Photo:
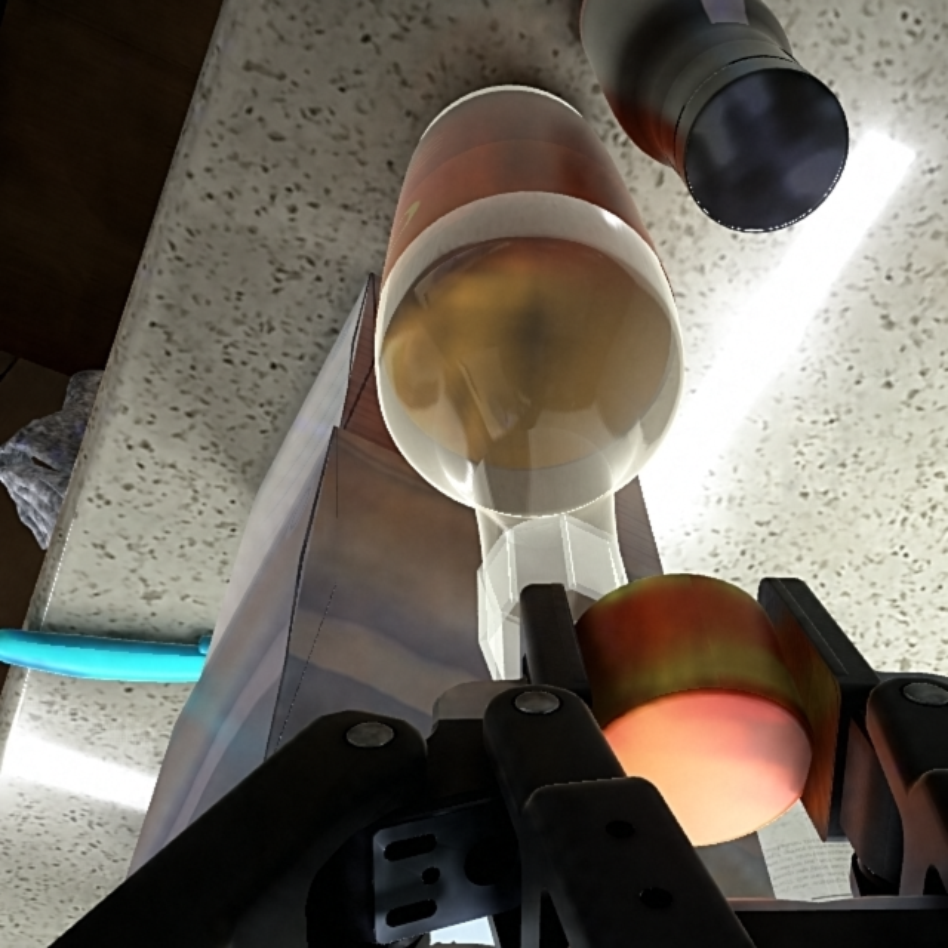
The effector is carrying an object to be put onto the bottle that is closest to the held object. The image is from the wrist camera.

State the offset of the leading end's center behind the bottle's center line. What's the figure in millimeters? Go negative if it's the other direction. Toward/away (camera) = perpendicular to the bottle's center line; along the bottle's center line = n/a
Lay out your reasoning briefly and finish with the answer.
Leading end at (667, 650), bottle at (561, 648)
Gap along the axis ≈ 8.6 mm
Pushed straight on, it lands at (659, 613)
Its miss has a component of 18.3 px toward the viewer
Scale that way ≈ 5.07 px/mm
Offset = 18.3 / 5.07 = 3.6 mm
So: -3.6

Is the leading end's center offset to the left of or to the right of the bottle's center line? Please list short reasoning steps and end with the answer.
Leading end at (667, 650), bottle at (561, 648)
Gap along the axis ≈ 8.6 mm
Pushed straight on, it lands at (659, 613)
Its miss has a component of 102.3 px to the right
Scale that way ≈ 6.53 px/mm
Offset = 102.3 / 6.53 = 15.7 mm
So: right

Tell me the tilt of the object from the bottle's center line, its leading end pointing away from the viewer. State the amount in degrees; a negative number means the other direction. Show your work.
If it were straight, the object would be seen about 41° from end-on
It's seen about 45° from end-on
Its rear end leans 45 - 41 = 4° away from the viewer, so its leading end points toward the viewer
So: -4

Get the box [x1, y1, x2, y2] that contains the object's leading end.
[563, 569, 773, 723]

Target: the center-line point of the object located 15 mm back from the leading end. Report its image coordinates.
(685, 729)

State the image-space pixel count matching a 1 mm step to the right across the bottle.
6.4

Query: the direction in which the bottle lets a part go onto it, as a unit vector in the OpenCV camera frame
[-0.01, -0.51, 0.86]

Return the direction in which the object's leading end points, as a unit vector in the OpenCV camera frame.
[-0.02, -0.57, 0.82]

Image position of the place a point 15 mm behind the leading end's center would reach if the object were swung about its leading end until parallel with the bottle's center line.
(685, 723)

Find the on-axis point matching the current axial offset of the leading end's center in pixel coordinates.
(565, 685)

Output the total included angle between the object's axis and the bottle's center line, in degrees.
4°
